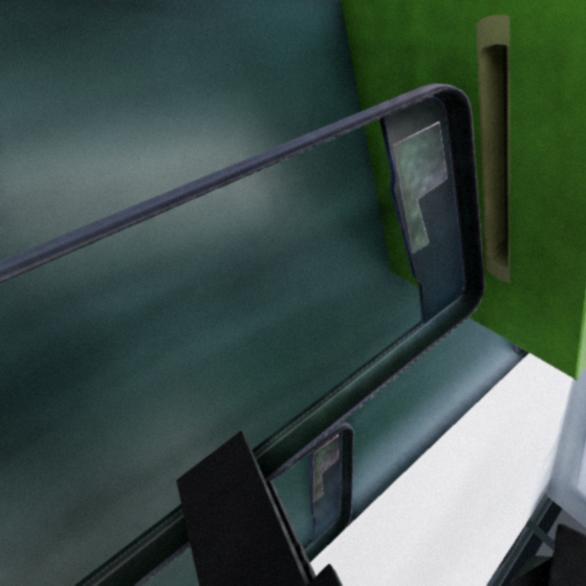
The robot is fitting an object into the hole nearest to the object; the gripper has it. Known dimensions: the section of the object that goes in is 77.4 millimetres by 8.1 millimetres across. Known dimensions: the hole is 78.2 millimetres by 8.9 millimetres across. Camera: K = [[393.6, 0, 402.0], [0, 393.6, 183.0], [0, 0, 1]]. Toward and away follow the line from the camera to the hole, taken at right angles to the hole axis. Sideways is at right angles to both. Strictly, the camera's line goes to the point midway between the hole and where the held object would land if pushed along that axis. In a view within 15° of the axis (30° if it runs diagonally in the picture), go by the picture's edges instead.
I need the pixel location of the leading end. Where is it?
(471, 204)
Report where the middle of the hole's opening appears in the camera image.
(495, 169)
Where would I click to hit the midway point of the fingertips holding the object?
(224, 471)
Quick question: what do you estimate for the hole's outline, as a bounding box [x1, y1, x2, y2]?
[479, 44, 508, 267]
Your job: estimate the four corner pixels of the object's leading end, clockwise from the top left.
(449, 88), (472, 93), (487, 293), (470, 281)
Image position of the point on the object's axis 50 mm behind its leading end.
(319, 301)
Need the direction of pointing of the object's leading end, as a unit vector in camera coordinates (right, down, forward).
[0.78, -0.43, 0.45]
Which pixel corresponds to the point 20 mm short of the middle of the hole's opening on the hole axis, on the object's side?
(457, 196)
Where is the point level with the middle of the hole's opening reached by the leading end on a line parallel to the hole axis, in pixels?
(507, 176)
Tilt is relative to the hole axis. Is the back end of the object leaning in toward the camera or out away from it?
away
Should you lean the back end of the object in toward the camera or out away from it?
toward
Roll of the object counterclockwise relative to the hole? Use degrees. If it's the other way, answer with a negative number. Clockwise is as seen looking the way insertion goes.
-1
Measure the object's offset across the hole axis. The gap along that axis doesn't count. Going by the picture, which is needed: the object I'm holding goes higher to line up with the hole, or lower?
higher
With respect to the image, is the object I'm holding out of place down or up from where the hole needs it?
down
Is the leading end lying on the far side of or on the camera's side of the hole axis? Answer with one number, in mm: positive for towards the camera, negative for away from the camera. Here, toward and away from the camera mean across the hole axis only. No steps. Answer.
2
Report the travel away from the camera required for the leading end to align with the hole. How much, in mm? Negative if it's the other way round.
2
